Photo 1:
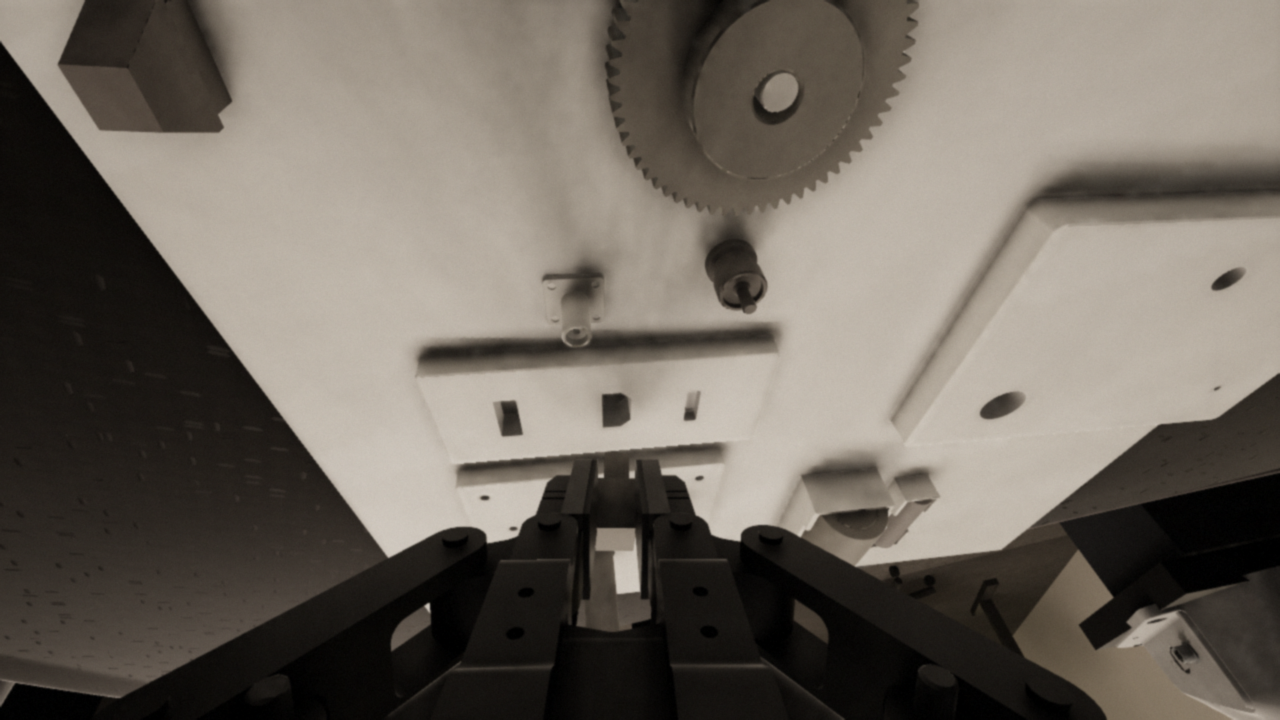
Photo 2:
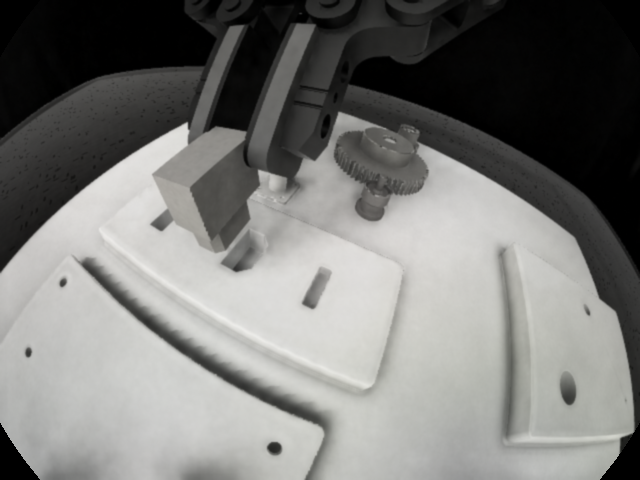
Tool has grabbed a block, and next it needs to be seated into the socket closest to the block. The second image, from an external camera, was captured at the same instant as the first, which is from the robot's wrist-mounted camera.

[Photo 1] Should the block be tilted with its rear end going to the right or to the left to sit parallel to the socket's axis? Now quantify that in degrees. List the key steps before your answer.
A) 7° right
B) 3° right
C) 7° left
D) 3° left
Leading end at (616,463)
20 mm back along its center line: (615,521)
If it were straight, that would be at (622,518)
The difference has a component of 7.2 px to the left
At about 3.19 px/mm, that's 7.2 / 3.19 = 2.3 mm
Its rear end leans asin(2.3 / 20) = 7° that way, so its leading end points to the right
So: A
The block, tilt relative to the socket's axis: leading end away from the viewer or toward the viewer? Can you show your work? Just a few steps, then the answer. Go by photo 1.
If it were straight, the block would be seen about 58° from end-on
It's seen about 64° from end-on
Its rear end leans 64 - 58 = 6° away from the viewer, so its leading end points toward the viewer
So: Toward
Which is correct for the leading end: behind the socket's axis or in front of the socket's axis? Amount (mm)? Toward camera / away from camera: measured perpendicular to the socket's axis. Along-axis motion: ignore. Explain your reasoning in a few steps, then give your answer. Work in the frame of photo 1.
Photo 1: leading end at (616,463), socket at (616,410)
Photo 2: leading end at (227,229), socket at (247,250)
Let g be the gap along the axis, d the offset away from photo 1's camera, and s the offset to the right in photo 1
s ≈ -2.2 mm
In photo 1 it looks 17.7 mm out along the axis: 0.79 g + 0.62 d = 17.7
In photo 2 it looks 6.3 mm out along the axis: 0.62 g - 0.68 d - 0.4 s = 6.3
Solving: g = 16.7 mm, d = 7.3 mm
So: 7.3 mm behind
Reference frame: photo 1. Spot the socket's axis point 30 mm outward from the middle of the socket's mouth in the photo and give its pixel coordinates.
(625,486)
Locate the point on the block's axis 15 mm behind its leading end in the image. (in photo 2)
(214,189)
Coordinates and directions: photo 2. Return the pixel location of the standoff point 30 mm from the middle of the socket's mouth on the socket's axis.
(246,179)
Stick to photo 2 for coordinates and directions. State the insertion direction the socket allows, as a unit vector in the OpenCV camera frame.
[-0.19, 0.65, 0.73]
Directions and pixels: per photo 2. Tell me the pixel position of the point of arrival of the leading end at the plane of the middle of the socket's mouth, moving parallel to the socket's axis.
(231,263)
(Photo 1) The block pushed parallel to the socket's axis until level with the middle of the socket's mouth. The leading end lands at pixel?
(612,424)
